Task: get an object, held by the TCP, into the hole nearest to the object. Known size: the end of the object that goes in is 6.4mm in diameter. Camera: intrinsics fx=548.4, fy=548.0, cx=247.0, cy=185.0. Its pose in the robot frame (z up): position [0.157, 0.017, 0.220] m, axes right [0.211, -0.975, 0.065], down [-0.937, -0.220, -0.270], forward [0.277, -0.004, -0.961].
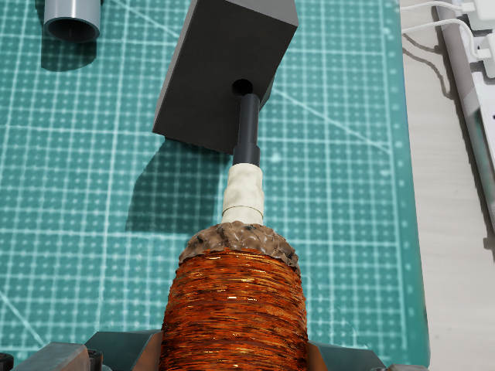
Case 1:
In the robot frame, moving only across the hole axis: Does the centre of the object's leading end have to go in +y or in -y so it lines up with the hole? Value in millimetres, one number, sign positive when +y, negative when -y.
3
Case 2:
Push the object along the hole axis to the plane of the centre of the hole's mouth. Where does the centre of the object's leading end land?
[250, 94]
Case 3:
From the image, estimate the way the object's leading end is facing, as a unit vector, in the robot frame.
[0.94, 0.13, -0.31]
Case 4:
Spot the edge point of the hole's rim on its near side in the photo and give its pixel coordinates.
[241, 78]
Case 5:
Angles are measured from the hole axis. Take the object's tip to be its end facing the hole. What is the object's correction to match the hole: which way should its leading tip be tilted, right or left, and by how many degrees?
Left, 5 degrees
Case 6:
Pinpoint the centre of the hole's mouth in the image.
[242, 88]
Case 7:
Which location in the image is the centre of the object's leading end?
[250, 98]
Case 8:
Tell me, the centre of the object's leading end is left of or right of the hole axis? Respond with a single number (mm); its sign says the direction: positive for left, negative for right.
-3
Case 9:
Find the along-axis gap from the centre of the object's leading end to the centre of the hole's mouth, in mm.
2
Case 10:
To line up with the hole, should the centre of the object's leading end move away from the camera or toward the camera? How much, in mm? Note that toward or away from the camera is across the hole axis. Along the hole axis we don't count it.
3 mm toward
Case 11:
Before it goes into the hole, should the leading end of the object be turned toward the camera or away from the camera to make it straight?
away
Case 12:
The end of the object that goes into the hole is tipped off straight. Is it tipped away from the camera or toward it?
toward
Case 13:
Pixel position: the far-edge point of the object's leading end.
[250, 104]
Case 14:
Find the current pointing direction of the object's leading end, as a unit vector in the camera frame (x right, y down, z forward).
[0.05, -0.83, 0.56]
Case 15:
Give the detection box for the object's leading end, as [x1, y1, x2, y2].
[241, 92, 259, 104]
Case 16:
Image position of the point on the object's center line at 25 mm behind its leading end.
[246, 155]
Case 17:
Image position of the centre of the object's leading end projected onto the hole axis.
[242, 92]
